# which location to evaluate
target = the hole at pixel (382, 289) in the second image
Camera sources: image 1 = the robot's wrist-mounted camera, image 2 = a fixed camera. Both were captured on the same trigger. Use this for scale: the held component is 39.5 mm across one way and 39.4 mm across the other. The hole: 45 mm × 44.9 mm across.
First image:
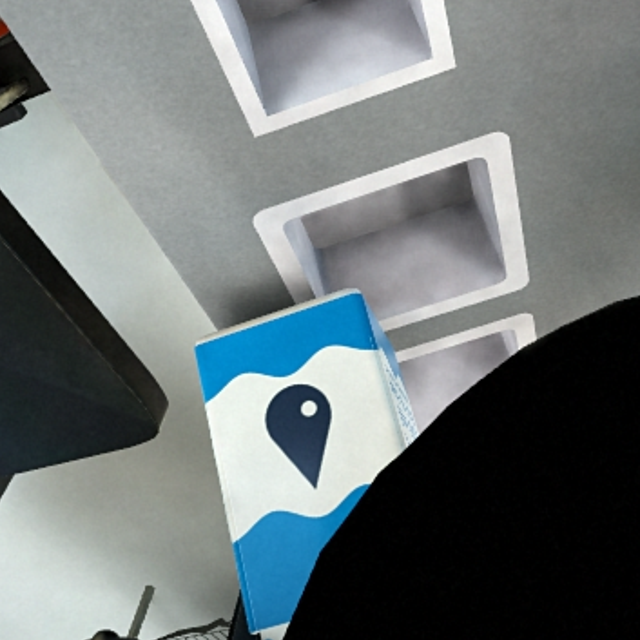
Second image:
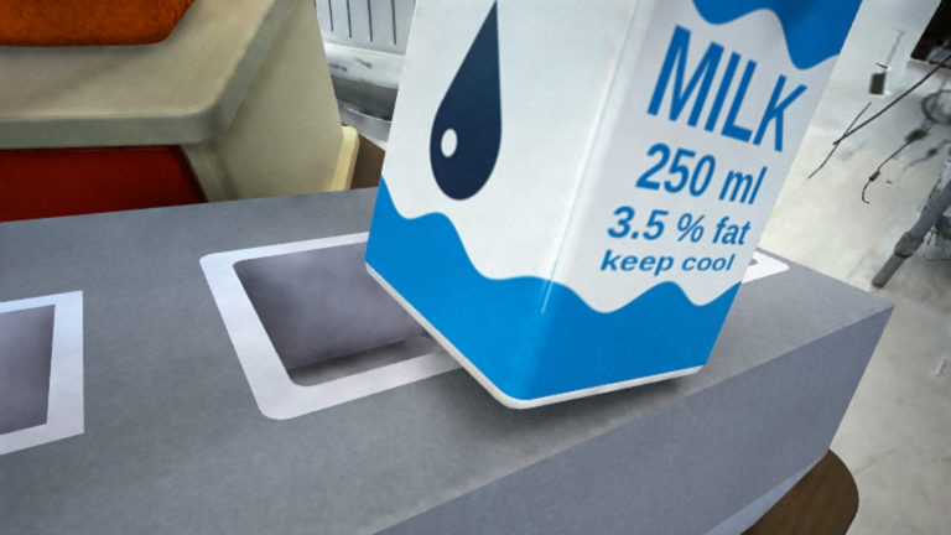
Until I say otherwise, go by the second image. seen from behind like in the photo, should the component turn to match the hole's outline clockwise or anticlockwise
clockwise
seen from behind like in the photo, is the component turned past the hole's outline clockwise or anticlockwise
anticlockwise
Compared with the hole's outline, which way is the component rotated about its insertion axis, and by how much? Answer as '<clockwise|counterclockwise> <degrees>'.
counterclockwise 2.1
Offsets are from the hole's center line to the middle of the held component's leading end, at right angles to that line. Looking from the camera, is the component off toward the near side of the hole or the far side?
Near side
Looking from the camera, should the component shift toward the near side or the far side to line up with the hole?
Far side
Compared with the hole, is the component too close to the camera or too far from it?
Too close
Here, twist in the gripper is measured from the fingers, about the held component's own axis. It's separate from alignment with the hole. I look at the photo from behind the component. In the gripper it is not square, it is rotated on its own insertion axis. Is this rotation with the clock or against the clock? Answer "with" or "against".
against
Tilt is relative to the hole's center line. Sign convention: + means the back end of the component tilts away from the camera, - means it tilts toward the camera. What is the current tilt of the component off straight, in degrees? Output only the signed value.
+6.3
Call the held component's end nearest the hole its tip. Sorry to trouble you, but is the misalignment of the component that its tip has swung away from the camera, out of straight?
No
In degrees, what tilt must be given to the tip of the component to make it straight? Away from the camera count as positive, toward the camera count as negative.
+6.3°
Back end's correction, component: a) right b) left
b
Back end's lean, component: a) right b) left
a
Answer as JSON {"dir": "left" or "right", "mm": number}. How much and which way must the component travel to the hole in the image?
{"dir": "left", "mm": 24.6}
